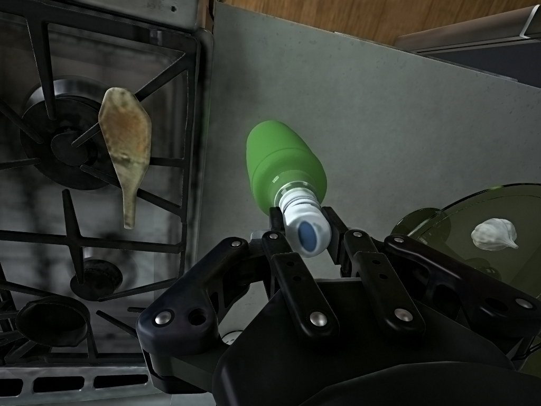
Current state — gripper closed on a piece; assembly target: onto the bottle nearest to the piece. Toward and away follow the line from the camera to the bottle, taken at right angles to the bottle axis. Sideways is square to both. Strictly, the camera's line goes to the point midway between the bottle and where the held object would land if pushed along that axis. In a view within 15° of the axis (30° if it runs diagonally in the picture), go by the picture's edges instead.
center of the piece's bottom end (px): (302, 225)
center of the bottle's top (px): (304, 218)
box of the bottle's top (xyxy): [285, 201, 322, 234]
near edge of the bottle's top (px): (297, 203)
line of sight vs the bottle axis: 34°
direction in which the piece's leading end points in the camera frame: [-0.07, -0.30, 0.95]
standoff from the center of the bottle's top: 0.0067 m
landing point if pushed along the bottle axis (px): (299, 220)
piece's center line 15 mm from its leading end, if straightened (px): (307, 239)
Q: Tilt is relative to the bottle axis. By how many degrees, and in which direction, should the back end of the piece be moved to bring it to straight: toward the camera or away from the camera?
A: 10°, away from the camera
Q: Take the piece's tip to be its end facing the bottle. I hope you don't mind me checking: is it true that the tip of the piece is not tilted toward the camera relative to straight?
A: Yes
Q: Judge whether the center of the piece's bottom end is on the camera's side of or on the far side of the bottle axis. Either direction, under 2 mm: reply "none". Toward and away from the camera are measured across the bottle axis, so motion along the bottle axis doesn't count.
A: none
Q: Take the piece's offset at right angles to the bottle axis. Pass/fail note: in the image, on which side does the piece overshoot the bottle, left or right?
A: Left
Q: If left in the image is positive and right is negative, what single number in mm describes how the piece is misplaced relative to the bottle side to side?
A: +3.1 mm
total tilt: 10°
